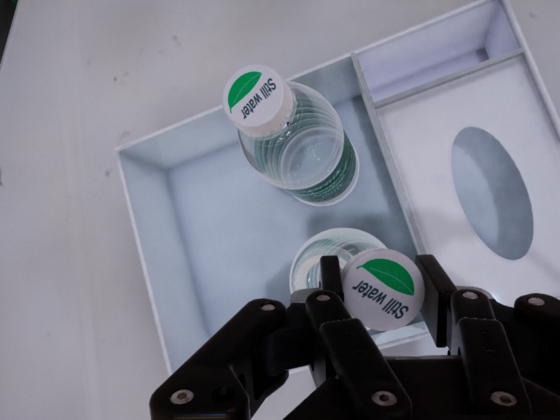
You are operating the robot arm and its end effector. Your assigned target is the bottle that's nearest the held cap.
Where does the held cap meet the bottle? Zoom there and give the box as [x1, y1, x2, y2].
[190, 120, 490, 420]
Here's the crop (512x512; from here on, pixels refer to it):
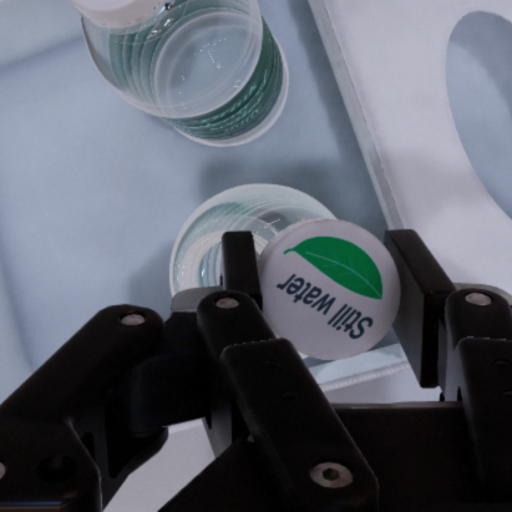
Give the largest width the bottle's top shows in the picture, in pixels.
100 px
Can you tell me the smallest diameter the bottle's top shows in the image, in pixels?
97 px
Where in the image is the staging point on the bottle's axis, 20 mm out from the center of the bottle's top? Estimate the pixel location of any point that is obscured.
(211, 281)
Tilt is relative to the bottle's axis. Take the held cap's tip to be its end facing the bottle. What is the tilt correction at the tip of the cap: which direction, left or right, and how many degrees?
Right, 12°
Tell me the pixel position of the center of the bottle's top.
(225, 279)
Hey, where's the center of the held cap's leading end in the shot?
(320, 285)
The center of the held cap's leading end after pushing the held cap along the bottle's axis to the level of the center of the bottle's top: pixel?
(322, 285)
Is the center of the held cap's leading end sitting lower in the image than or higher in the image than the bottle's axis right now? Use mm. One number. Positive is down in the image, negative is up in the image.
+1
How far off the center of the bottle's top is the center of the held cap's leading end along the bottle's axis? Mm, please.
Hard to tell from nearly end-on: roughly 0 to 18 mm. A side view would help.
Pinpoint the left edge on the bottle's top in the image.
(176, 279)
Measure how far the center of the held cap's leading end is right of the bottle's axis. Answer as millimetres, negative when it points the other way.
+24
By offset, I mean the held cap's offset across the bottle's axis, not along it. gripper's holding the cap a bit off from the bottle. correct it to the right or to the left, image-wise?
to the left
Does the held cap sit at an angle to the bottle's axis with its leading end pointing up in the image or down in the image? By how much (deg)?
Up, 1°
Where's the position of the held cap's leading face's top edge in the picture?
(319, 218)
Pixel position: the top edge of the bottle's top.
(224, 229)
